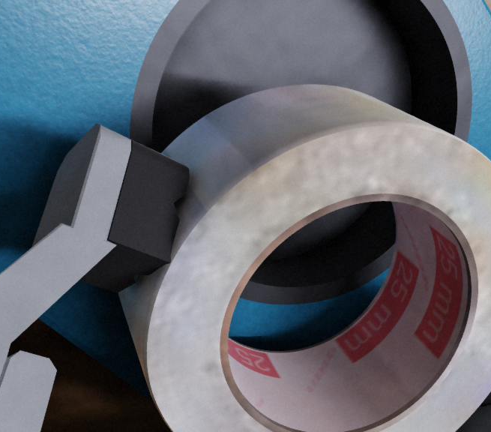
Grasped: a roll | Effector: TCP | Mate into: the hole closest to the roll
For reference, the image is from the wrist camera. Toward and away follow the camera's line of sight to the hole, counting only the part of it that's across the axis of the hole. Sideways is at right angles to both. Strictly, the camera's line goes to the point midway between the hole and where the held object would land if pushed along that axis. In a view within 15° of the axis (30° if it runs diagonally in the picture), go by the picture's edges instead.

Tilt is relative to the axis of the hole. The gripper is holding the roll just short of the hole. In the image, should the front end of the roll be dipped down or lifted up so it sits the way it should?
down
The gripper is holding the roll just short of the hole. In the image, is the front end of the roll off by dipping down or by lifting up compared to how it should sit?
up
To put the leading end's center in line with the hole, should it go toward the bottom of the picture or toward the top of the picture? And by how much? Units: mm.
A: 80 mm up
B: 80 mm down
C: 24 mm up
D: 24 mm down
C
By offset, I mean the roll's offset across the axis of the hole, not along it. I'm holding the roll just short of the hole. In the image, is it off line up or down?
down
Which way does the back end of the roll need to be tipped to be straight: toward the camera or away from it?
The back end needs to be tipped away from the camera.
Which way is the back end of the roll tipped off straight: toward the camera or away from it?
The back end is tipped toward the camera.
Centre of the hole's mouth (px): (319, 128)
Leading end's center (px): (294, 251)
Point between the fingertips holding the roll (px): (329, 243)
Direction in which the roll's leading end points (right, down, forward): [-0.34, -0.36, 0.87]
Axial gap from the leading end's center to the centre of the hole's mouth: 11 mm
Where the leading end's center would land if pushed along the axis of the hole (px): (270, 233)
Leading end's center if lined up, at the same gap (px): (347, 138)
